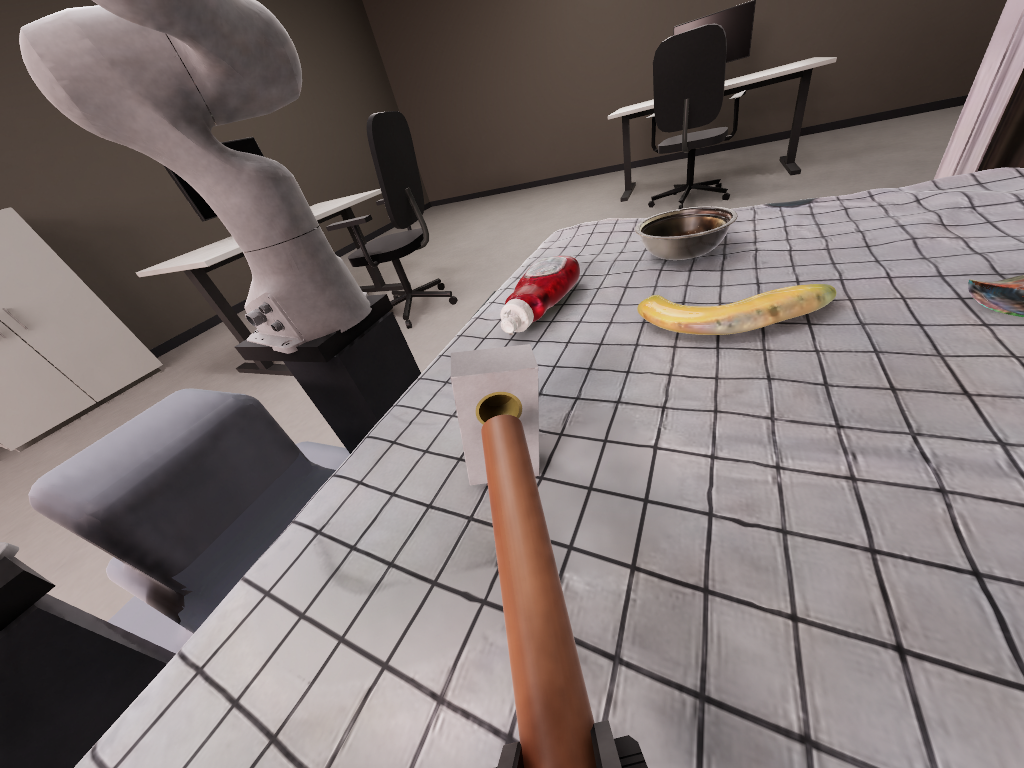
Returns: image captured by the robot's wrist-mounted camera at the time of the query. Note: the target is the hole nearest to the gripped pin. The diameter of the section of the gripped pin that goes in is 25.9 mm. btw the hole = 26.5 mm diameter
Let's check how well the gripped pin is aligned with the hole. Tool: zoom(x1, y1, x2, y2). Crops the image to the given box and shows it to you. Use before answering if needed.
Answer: zoom(370, 360, 590, 580)
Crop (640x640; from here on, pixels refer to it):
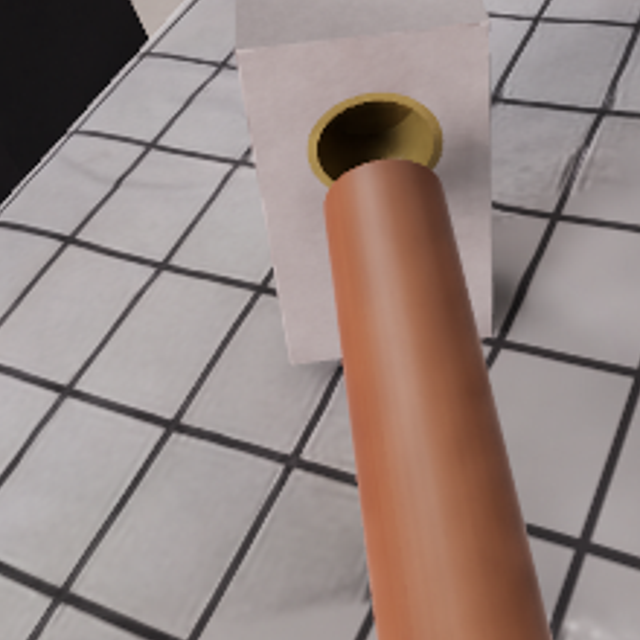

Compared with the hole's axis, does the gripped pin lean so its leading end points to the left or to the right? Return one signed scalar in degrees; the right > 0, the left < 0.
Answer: -1

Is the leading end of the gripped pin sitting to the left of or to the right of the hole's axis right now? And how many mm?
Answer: 0.1 mm left

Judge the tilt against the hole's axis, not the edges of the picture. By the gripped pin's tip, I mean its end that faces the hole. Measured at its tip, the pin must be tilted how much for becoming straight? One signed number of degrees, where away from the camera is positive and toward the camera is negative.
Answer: +7°

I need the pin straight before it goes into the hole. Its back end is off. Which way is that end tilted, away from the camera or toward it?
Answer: Away from the camera.
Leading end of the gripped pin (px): x=383, y=198
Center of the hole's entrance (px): x=375, y=147
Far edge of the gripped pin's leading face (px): x=389, y=236
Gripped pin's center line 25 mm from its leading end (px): x=401, y=293
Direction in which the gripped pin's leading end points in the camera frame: [-0.16, -0.65, 0.74]
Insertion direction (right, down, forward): [-0.13, -0.57, 0.81]
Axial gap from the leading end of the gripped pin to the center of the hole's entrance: 17.4 mm
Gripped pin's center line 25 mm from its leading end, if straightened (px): x=397, y=283
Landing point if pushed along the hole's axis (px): x=375, y=147
